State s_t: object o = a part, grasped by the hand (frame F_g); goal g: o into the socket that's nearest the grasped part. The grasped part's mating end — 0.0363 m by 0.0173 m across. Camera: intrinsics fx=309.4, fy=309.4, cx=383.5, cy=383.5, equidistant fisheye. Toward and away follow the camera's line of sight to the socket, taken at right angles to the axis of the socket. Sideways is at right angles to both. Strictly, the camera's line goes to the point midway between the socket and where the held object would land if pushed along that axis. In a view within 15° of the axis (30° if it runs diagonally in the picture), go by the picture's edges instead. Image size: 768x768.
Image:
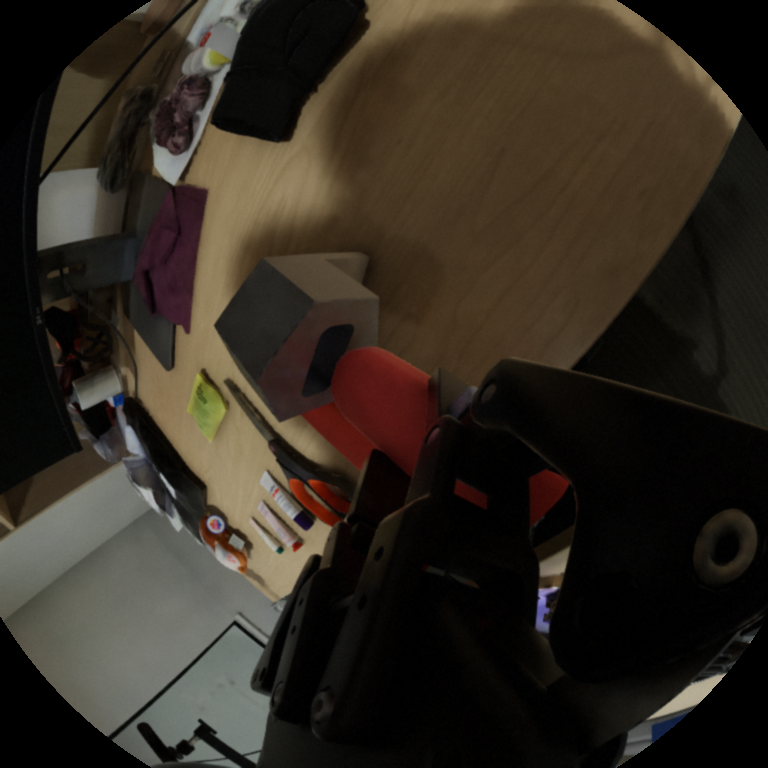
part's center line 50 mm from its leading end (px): (428, 432)

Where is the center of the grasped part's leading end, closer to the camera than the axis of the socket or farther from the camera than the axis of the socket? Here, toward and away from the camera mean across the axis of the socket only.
farther

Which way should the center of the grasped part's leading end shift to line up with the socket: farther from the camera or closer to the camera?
closer
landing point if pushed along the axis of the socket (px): (339, 364)
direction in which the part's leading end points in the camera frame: [-0.74, -0.54, 0.39]
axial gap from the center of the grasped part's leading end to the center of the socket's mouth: 2.7 mm
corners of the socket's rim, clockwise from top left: (322, 327), (357, 322), (330, 388), (299, 400)

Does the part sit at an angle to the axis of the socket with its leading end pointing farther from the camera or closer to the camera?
farther

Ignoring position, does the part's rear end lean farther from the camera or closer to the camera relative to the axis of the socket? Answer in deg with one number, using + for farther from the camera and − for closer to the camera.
-3

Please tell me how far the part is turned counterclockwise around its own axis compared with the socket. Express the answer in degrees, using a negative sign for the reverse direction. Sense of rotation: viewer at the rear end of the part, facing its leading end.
-1
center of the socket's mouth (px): (327, 362)

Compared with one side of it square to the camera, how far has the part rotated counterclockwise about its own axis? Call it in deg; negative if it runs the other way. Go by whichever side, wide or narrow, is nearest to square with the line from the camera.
34

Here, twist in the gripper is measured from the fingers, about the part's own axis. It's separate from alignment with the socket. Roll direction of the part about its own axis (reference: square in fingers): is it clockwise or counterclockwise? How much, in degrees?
counterclockwise, 7°
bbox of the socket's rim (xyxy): [299, 322, 357, 400]
